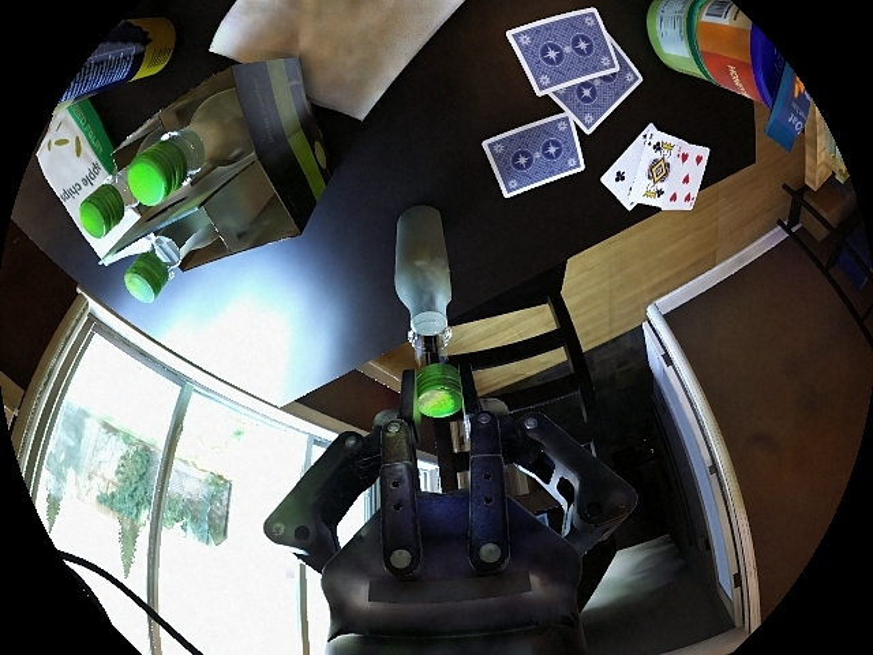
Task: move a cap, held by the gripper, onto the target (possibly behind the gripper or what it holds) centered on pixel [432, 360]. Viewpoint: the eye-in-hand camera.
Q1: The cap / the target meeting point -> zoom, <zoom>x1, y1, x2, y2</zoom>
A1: <zoom>370, 300, 520, 450</zoom>
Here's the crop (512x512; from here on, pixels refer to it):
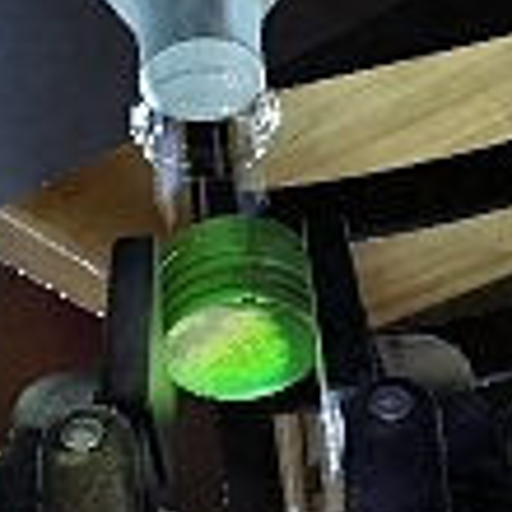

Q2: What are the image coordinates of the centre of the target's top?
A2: (212, 206)

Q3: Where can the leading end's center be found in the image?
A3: (232, 269)

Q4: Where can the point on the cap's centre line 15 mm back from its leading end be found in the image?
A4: (240, 342)

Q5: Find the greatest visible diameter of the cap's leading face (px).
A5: 158 px

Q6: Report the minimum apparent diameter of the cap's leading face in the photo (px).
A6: 104 px

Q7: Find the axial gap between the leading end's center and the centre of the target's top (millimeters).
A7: 21.1 mm

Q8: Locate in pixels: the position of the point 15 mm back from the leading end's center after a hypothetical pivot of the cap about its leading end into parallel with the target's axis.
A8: (240, 351)

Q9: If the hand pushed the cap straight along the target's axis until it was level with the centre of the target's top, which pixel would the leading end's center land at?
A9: (223, 165)

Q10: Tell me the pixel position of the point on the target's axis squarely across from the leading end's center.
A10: (221, 306)

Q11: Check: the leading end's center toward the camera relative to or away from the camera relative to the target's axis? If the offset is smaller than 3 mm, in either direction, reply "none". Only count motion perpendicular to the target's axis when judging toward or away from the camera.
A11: Toward

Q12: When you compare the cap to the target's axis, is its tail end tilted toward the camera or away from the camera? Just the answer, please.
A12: Toward

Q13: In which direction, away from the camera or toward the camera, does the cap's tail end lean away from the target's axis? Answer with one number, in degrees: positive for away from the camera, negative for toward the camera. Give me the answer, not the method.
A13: -11
